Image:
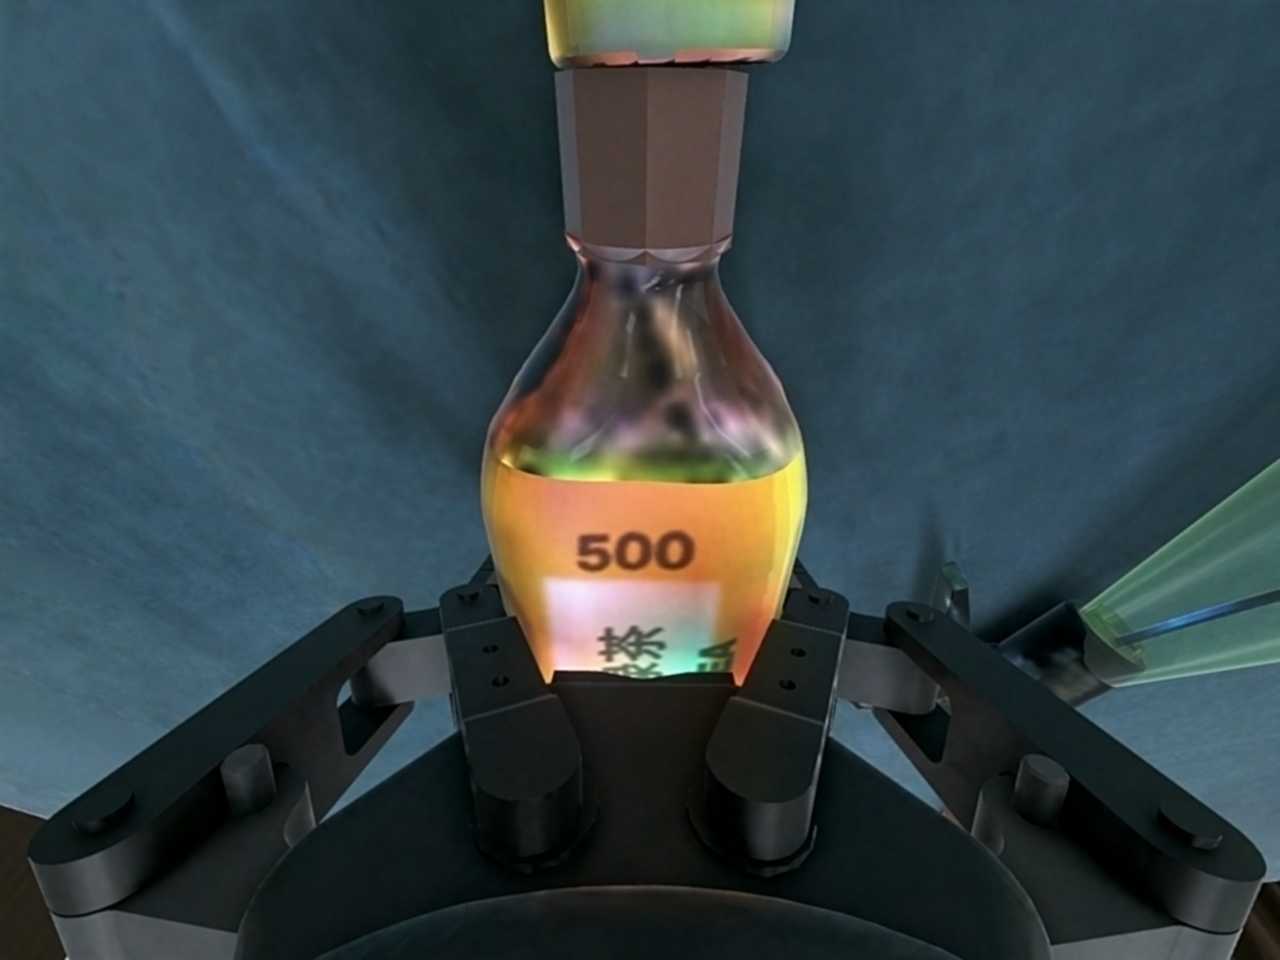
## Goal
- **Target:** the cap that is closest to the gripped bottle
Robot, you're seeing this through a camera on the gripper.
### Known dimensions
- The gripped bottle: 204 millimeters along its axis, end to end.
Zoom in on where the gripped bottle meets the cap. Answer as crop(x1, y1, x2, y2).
crop(310, 0, 980, 670)
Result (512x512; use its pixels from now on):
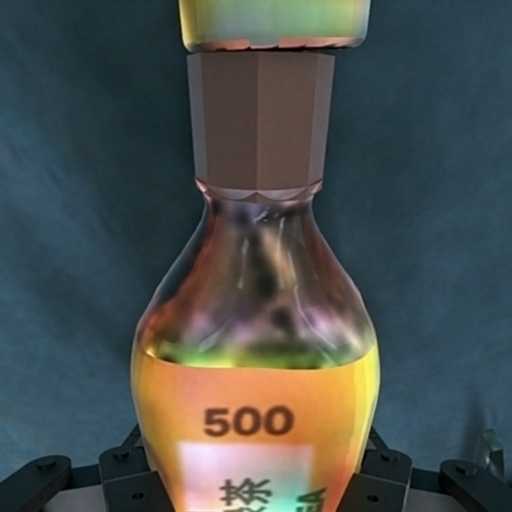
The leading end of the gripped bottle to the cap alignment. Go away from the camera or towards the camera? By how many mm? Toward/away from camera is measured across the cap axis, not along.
Hard to tell from this view: somewhere between 5.0 mm towards and 16.0 mm away. A closer look or another angle would help.
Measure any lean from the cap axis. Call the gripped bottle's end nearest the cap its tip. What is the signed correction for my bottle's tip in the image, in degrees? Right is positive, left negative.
-2°
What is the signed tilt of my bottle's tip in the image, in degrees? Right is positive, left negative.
2°
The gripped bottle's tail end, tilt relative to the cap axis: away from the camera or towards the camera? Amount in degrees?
1° towards
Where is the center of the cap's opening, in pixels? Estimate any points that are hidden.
(273, 50)
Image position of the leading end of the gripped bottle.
(260, 55)
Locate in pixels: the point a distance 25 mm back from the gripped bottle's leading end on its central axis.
(258, 197)
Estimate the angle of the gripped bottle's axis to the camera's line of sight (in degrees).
88
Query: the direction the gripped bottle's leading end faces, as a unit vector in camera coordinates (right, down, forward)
[0.01, -0.81, -0.59]
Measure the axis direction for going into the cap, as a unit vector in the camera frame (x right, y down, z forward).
[-0.03, -0.80, -0.60]
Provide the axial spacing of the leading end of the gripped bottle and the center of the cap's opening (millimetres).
0.7
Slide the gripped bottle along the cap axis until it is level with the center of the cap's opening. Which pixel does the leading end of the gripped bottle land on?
(260, 50)
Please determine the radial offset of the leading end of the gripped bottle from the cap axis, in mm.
2.5
